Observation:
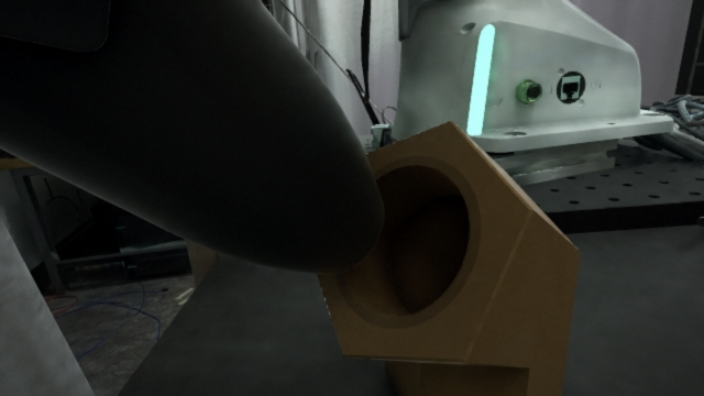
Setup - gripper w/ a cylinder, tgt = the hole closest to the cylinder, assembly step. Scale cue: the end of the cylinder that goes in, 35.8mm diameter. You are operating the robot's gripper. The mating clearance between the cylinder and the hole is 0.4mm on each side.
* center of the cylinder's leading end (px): [342, 228]
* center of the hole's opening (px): [396, 236]
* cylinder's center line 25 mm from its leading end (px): [278, 176]
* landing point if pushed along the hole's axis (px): [356, 234]
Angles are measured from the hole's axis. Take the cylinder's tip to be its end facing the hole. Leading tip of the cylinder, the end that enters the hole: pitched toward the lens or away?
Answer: Away
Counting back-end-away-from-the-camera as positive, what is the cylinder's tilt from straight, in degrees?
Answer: -5 degrees
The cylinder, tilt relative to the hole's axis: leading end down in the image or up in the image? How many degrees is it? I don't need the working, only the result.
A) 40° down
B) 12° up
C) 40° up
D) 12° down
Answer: D
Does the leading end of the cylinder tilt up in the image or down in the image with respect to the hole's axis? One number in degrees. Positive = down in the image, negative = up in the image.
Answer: 12
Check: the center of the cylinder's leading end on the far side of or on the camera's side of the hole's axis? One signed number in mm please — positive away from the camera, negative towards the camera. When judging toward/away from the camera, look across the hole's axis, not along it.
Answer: 13
